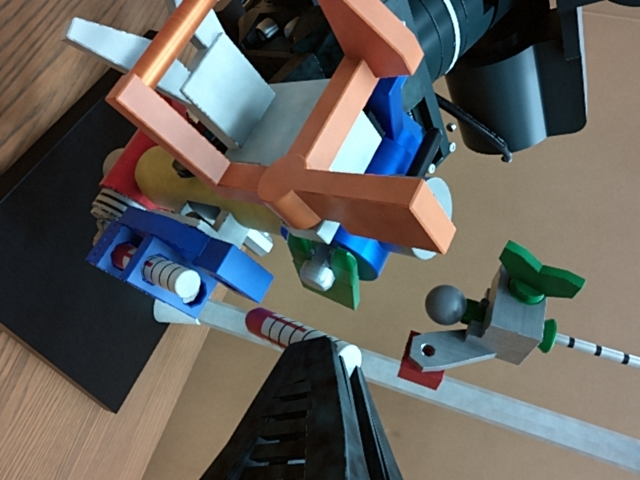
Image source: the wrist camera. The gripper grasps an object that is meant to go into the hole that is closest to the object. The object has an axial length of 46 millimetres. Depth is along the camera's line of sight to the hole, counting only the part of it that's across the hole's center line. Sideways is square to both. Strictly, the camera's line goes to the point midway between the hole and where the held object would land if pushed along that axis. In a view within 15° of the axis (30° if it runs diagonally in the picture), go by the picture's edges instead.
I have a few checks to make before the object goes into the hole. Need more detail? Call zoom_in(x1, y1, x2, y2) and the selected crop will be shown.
zoom_in(150, 200, 340, 390)
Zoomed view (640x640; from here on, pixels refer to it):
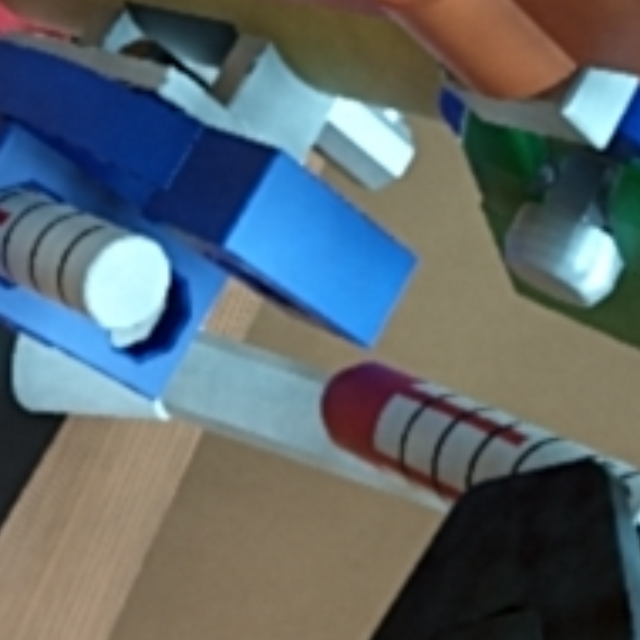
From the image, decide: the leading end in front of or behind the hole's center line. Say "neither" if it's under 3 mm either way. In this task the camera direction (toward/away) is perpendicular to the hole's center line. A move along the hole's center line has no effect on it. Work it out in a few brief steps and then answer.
Leading end at (348, 400), hole at (149, 314)
Gap along the axis ≈ 34.7 mm
Pushed straight in, it lands at (139, 307)
Its miss has a component of 12.9 px toward the viewer
Scale that way ≈ 7.17 px/mm
Offset = 12.9 / 7.17 = 1.8 mm
=> neither
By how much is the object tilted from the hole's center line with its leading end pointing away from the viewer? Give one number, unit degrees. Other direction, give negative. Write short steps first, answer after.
Leading end at (348, 400)
20 mm back along its center line: (468, 456)
If it were straight, that would be at (498, 467)
The difference has a component of 28.7 px toward the viewer
At about 7.05 px/mm, that's 28.7 / 7.05 = 4.1 mm
Its back end leans asin(4.1 / 20) = 12° that way, so its leading end points away from the viewer
=> 12
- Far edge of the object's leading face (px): (378, 413)
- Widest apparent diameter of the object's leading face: 83 px
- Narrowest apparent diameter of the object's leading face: 66 px
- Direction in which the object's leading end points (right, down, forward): [-0.63, -0.11, 0.77]
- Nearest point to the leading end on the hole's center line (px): (359, 407)
